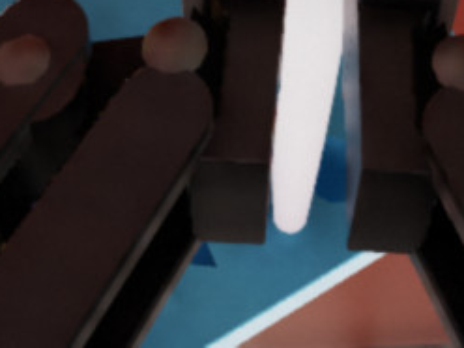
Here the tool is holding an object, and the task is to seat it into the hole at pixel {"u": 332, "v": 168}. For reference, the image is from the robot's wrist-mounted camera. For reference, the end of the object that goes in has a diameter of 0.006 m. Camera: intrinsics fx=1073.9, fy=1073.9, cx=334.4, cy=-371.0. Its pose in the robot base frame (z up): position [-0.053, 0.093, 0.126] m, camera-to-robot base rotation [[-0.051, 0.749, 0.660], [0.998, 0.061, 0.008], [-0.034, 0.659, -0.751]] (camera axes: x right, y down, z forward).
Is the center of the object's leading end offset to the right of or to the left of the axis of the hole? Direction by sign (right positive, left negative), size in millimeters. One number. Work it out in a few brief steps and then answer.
Leading end at x=289, y=219, hole at x=332, y=168
Gap along the axis ≈ 0.4 mm
Pushed straight in, it lands at x=288, y=220
Its miss has a component of 43.5 px left
Scale that way ≈ 6.88 px/mm
Offset = 43.5 / 6.88 = 6.3 mm
Answer: -6.3
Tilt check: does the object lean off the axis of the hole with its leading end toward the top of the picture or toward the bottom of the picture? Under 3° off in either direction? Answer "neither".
neither
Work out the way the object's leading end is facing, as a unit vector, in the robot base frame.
[1.00, -0.02, 0.02]
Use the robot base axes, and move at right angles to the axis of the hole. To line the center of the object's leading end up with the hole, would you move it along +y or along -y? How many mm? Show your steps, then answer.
Move right ≈ 6.3 mm, along [0.35, 0.93, -0.04]
Move toward the bottom of the picture ≈ -7.6 mm, along [0.01, 0.04, 1.00]
y: 6.3 × 0.93 + -7.6 × 0.04 = 5.6 mm
Answer: +y, 5.6 mm
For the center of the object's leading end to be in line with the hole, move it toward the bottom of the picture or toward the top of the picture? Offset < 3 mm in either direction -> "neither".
up
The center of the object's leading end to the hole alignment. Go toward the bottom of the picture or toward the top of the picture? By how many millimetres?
up, 7.6 mm
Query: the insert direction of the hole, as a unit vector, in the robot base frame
[0.94, -0.35, 0.00]
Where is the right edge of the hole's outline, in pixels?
x=361, y=173
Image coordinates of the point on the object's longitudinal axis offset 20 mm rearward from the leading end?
x=296, y=152
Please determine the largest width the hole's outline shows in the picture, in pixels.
69 px
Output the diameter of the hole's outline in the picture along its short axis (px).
56 px
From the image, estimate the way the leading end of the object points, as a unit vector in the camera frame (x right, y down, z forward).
[-0.07, 0.76, 0.65]
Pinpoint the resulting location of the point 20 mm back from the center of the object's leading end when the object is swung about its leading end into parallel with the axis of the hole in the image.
x=351, y=163
